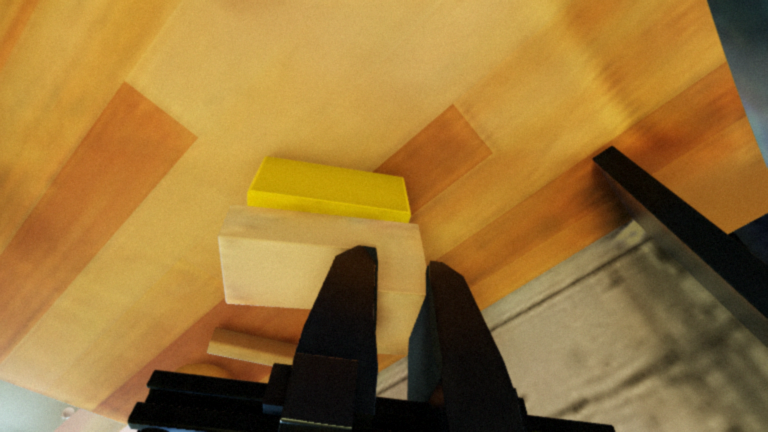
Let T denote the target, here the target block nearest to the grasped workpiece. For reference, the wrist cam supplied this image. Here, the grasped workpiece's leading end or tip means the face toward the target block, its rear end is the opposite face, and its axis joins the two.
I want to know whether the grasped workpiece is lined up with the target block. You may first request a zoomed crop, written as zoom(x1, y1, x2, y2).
zoom(210, 70, 490, 350)
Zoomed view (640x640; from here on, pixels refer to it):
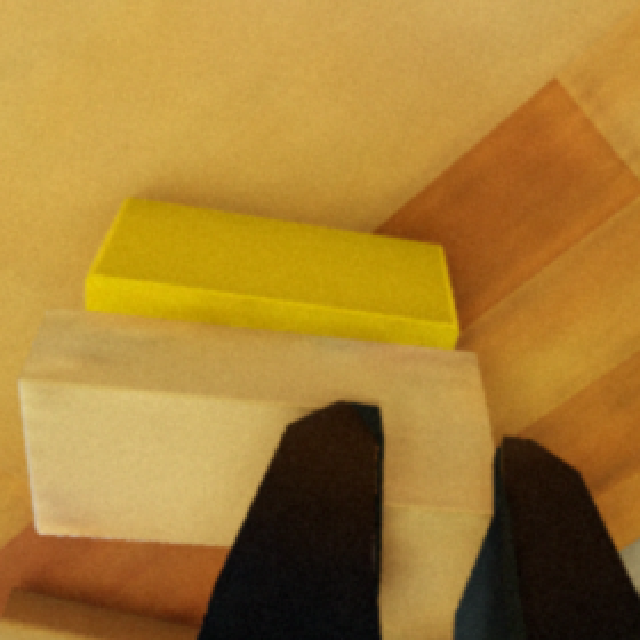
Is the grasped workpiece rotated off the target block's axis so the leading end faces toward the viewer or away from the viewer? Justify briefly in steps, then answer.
If it were straight, the grasped workpiece would be seen about 39° from end-on
It's seen about 44° from end-on
Its rear end leans 44 - 39 = 5° away from the viewer, so its leading end points toward the viewer
Answer: Toward
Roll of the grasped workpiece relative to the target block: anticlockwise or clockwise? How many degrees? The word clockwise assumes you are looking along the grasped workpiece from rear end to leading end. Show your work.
Across its leading end, its midline runs from (55, 386) to (454, 423)
Matched to the target block, that would run from (54, 383) to (453, 426)
So it's rolled about 1° anticlockwise
Answer: 1° anticlockwise
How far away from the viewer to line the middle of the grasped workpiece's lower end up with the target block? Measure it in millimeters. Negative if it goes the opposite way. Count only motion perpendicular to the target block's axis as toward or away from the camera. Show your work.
Leading end at (262, 405), target block at (268, 375)
Gap along the axis ≈ 18.4 mm
Pushed straight on, it lands at (271, 334)
Its miss has a component of 40.8 px toward the viewer
Scale that way ≈ 4.93 px/mm
Offset = 40.8 / 4.93 = 8.3 mm
Answer: 8.3
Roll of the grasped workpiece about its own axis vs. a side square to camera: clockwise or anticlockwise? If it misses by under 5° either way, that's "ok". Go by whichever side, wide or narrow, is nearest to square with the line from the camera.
ok
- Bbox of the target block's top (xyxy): [82, 274, 463, 459]
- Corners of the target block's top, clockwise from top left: (82, 274), (463, 328), (424, 459), (82, 419)
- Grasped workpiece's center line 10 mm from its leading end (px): (256, 456)
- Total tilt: 5°
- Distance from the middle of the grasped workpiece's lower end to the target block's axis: 8.3 mm
